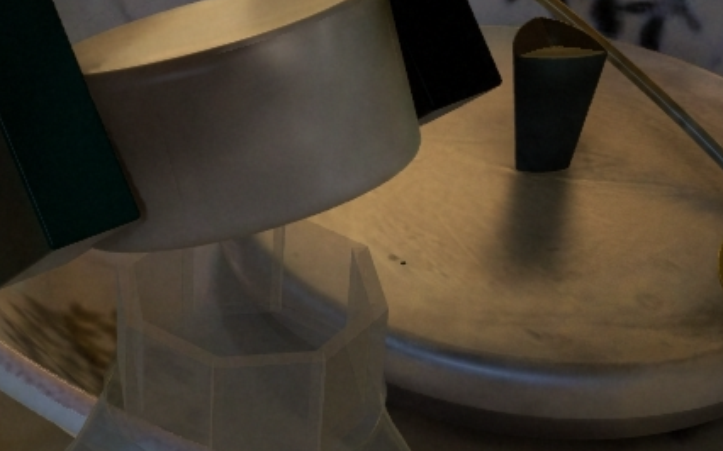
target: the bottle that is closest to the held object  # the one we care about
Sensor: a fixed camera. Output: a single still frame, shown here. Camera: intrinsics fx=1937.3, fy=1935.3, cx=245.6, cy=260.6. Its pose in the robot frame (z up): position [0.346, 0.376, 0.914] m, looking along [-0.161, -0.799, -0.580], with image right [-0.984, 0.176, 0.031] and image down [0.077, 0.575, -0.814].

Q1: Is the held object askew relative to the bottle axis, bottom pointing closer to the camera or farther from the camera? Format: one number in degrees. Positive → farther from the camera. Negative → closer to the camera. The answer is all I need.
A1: -19
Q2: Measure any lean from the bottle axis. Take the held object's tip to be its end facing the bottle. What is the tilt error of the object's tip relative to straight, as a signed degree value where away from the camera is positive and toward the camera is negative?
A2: -19°
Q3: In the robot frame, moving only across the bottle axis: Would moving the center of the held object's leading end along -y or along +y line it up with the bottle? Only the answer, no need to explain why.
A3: -y
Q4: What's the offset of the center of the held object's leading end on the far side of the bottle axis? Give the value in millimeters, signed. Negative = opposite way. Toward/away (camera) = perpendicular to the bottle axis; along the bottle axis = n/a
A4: -2.6
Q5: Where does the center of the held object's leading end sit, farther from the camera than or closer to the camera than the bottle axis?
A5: Closer
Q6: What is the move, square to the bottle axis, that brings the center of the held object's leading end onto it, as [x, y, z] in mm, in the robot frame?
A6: [-0.9, -2.5, 0.0]
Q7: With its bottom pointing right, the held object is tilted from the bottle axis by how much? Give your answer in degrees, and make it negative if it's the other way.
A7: 17
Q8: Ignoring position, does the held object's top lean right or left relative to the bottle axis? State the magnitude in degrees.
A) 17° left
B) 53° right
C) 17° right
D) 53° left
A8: A
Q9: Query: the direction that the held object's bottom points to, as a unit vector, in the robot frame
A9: [-0.22, 0.37, -0.90]
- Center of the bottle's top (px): [249, 284]
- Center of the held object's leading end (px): [248, 194]
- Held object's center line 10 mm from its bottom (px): [215, 72]
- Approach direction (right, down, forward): [-0.03, 0.81, 0.58]
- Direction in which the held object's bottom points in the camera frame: [0.26, 0.93, 0.26]
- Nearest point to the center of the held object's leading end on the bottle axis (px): [254, 175]
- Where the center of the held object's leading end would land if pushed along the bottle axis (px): [244, 303]
